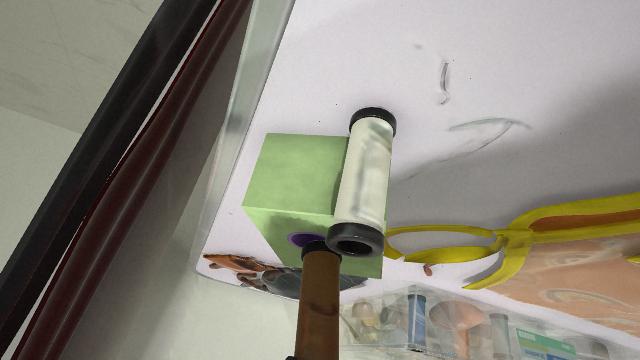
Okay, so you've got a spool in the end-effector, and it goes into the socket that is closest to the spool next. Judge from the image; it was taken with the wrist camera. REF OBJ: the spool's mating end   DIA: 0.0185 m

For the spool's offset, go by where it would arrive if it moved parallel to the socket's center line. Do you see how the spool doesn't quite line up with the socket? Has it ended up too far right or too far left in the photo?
It's ended up too far right.
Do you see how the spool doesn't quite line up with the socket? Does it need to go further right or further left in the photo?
It needs to go further left.
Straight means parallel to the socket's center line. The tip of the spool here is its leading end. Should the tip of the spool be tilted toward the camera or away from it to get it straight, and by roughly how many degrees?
Toward the camera, 12°
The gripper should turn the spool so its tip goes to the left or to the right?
So the tip goes to the right.
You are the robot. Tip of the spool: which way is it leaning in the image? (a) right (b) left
b
